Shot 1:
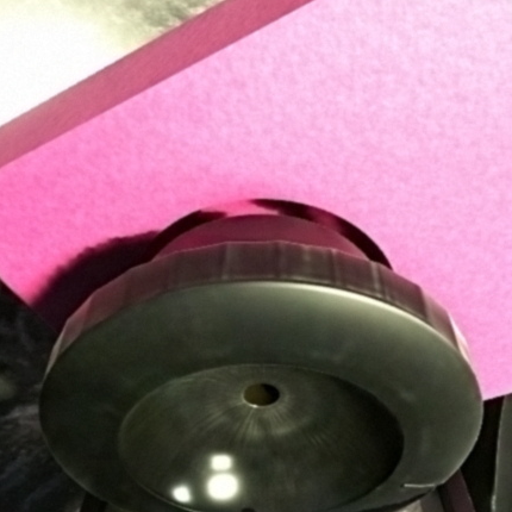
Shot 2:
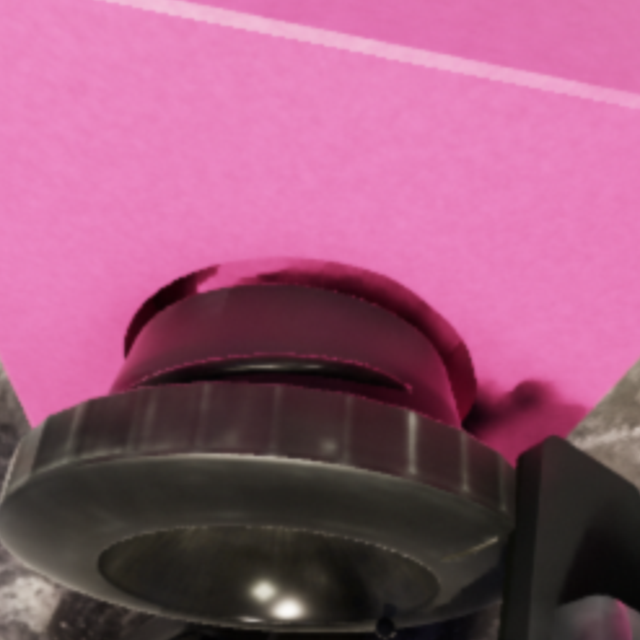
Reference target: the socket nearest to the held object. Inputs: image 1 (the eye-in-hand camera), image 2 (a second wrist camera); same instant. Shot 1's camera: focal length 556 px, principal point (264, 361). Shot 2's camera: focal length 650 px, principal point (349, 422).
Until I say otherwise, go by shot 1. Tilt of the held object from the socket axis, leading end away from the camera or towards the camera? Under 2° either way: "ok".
ok
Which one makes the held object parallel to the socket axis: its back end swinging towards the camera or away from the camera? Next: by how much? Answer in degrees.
towards, 1°
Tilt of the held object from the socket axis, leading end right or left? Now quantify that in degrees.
right, 1°
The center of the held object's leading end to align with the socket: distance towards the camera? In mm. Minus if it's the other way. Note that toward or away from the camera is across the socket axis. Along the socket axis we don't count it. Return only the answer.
-3
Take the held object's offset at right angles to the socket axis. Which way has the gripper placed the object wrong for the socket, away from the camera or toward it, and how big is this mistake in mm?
Toward the camera, 3 mm.
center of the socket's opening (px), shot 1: (259, 323)
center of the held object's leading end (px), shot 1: (261, 318)
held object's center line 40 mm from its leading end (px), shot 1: (261, 449)
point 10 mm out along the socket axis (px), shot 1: (260, 350)
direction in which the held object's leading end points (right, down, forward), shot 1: [-0.01, -0.75, 0.67]
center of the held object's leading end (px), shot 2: (291, 386)
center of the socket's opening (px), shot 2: (303, 386)
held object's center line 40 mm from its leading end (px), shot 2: (272, 574)
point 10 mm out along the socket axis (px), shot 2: (299, 426)
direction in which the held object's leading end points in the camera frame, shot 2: [0.04, -0.87, 0.50]
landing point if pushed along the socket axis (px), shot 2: (292, 380)
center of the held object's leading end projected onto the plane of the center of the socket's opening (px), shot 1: (260, 314)
